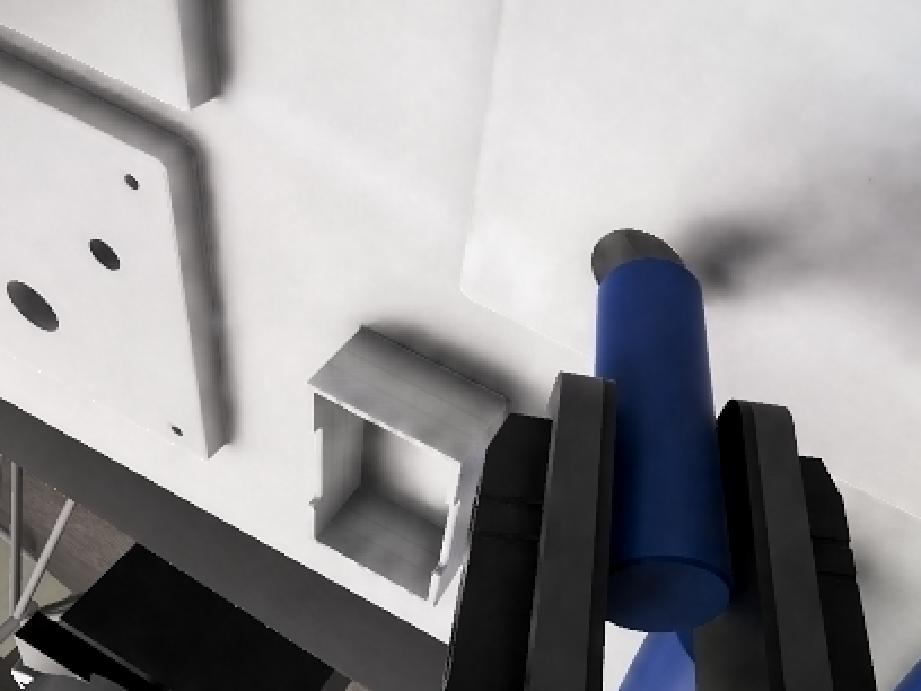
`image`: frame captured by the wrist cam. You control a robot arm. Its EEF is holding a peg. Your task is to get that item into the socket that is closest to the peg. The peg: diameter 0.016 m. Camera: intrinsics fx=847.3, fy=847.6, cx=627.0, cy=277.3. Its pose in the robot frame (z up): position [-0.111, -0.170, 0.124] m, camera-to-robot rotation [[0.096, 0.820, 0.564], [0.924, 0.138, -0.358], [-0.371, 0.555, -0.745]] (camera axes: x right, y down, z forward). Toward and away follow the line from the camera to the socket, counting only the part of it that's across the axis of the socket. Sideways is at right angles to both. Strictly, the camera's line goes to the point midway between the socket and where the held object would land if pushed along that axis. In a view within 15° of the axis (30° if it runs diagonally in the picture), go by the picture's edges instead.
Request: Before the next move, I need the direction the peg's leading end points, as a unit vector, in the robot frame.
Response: [-0.11, -0.37, -0.92]

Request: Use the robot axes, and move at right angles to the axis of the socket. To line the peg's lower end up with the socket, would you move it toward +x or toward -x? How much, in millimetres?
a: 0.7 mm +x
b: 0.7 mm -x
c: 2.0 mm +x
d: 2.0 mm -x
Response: c

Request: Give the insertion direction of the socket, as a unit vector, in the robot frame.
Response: [0.00, 0.00, -1.00]

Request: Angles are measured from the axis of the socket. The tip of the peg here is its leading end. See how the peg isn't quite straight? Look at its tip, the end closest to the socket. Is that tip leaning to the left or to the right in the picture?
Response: Left

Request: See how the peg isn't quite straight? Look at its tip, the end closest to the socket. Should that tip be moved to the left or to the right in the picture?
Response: Right

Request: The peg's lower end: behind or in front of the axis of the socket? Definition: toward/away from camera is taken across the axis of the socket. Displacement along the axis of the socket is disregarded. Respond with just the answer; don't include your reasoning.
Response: In front

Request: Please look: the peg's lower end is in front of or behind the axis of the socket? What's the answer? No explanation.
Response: In front

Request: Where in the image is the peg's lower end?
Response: (649, 296)

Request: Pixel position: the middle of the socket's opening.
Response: (638, 274)

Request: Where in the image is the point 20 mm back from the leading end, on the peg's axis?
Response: (653, 396)

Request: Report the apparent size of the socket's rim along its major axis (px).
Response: 103 px

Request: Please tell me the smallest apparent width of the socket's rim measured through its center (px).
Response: 77 px

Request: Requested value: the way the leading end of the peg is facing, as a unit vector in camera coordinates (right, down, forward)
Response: [0.00, -0.65, 0.76]

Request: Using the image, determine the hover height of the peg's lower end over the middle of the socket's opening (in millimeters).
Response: 8.0 mm

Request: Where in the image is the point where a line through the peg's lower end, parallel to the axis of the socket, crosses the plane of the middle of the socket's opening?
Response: (667, 268)

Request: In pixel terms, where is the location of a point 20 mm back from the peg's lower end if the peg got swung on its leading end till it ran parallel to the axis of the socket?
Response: (597, 381)
